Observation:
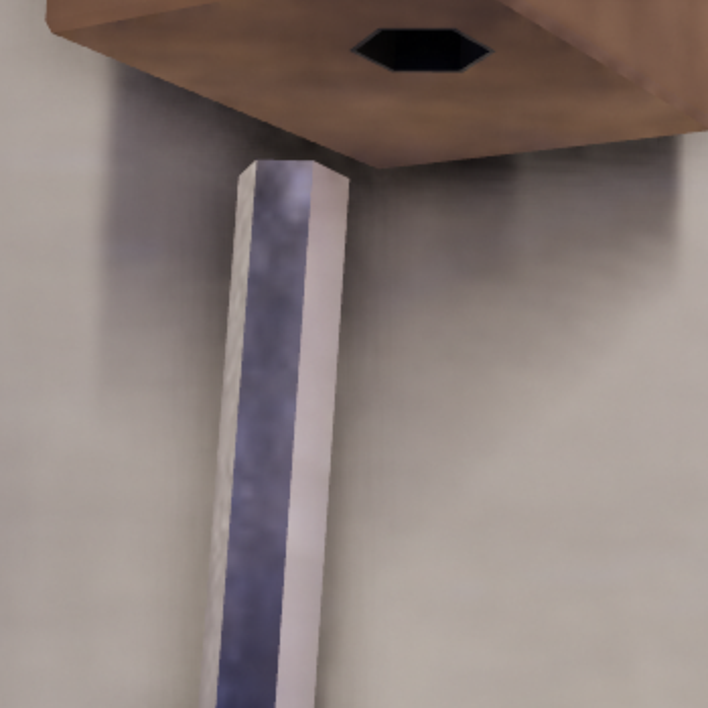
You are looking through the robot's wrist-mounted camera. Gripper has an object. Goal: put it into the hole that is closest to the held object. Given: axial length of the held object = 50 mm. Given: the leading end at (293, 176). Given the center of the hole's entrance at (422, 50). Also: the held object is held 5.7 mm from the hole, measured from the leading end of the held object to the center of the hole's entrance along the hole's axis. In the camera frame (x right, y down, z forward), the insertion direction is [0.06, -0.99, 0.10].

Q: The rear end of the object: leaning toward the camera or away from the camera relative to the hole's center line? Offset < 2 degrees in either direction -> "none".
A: toward

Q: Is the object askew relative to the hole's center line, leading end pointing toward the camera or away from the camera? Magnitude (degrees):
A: away, 3 degrees

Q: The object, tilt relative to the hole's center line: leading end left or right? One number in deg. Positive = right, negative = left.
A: 1

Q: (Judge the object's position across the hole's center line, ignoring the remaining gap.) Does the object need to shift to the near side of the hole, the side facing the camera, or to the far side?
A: near

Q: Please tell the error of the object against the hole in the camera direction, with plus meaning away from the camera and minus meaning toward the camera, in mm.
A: +3 mm
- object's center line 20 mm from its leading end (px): (264, 582)
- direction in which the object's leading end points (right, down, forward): [0.07, -0.99, 0.16]
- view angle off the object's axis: 73 degrees
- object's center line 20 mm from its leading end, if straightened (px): (270, 583)
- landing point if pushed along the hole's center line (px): (300, 64)
